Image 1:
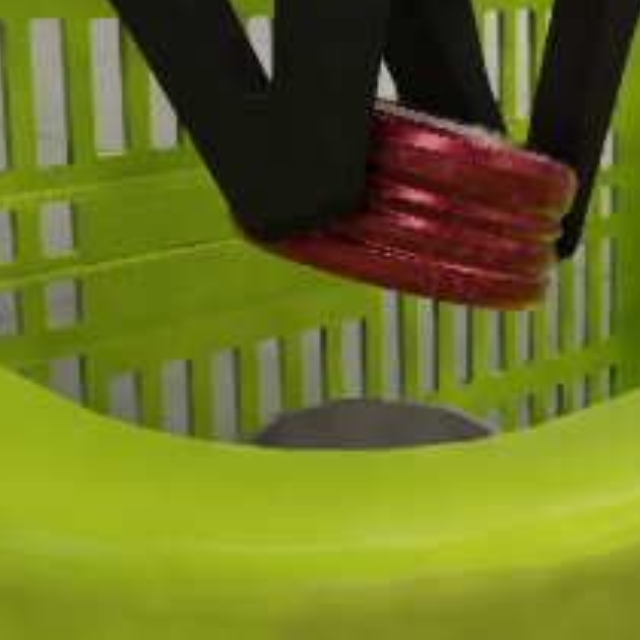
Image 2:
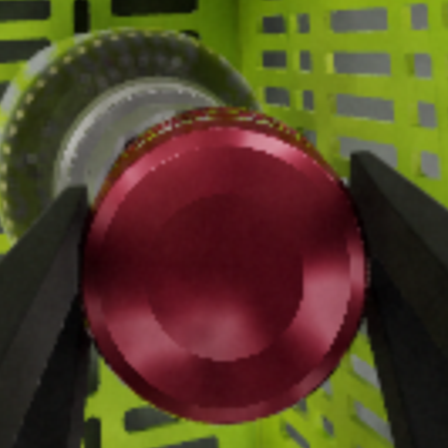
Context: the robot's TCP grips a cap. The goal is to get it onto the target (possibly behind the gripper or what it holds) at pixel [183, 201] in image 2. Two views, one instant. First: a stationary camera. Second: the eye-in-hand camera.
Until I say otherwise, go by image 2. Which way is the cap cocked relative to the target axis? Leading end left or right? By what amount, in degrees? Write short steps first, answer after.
Leading end at [220, 234]
20 mm back along its center line: [225, 276]
If it were straight, that would be at [266, 271]
The difference has a component of 38.9 px left
At about 7.53 px/mm, that's 38.9 / 7.53 = 5.2 mm
Its tail end leans asin(5.2 / 20) = 15° that way, so its leading end points right
Answer: Right, 15 degrees
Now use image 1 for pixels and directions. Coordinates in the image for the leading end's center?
[389, 271]
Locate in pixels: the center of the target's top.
[378, 446]
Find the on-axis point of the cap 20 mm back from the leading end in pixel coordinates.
[432, 115]
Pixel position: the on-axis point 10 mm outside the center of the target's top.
[383, 372]
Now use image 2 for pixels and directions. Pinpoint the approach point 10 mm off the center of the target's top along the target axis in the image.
[198, 212]
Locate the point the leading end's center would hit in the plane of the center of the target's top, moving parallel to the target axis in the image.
[183, 203]
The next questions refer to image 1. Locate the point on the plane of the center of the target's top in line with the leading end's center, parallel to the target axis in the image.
[377, 445]
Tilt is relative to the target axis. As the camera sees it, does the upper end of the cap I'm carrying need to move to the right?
No
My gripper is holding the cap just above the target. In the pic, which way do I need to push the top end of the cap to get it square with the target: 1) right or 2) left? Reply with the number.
2
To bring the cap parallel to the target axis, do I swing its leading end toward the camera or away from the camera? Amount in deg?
Away, 10 degrees
